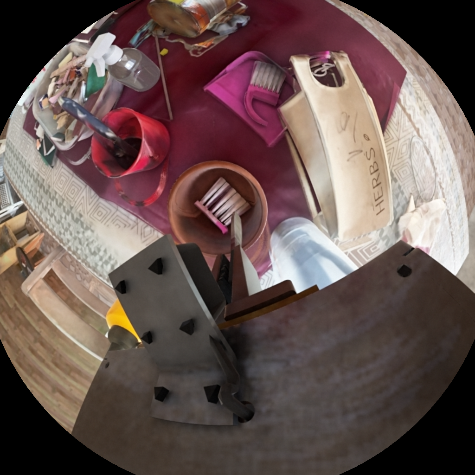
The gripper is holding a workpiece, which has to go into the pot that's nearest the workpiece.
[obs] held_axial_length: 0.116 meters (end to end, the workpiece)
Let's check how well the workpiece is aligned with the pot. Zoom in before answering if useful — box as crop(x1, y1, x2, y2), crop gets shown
crop(120, 120, 350, 350)
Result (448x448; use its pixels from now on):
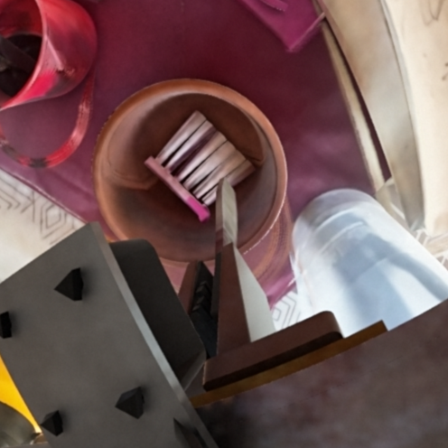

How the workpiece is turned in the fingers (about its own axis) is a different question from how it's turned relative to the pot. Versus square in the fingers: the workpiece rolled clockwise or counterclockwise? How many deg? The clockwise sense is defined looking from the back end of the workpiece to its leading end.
0.9° counterclockwise

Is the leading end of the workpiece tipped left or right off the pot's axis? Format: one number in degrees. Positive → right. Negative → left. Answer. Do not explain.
-2.0

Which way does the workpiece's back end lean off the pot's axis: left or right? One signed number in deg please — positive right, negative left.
2.0

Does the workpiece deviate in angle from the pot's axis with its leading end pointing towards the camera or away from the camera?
towards

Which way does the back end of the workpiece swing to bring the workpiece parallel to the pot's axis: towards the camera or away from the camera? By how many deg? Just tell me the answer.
2.8° towards

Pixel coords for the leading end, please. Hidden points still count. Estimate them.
(227, 185)

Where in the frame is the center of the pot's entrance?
(185, 182)

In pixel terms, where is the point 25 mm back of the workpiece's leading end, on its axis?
(227, 202)

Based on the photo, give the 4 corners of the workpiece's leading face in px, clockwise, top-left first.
(219, 178), (224, 175), (235, 192), (230, 195)

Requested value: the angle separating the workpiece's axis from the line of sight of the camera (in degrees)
20.7

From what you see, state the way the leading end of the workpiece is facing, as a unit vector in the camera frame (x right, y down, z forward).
[0.00, -0.47, 0.88]

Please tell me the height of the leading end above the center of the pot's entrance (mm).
5.6

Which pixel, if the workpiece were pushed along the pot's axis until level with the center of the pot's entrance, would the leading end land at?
(227, 183)

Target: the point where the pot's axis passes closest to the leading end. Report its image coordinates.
(183, 184)

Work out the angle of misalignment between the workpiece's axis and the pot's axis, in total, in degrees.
3.5
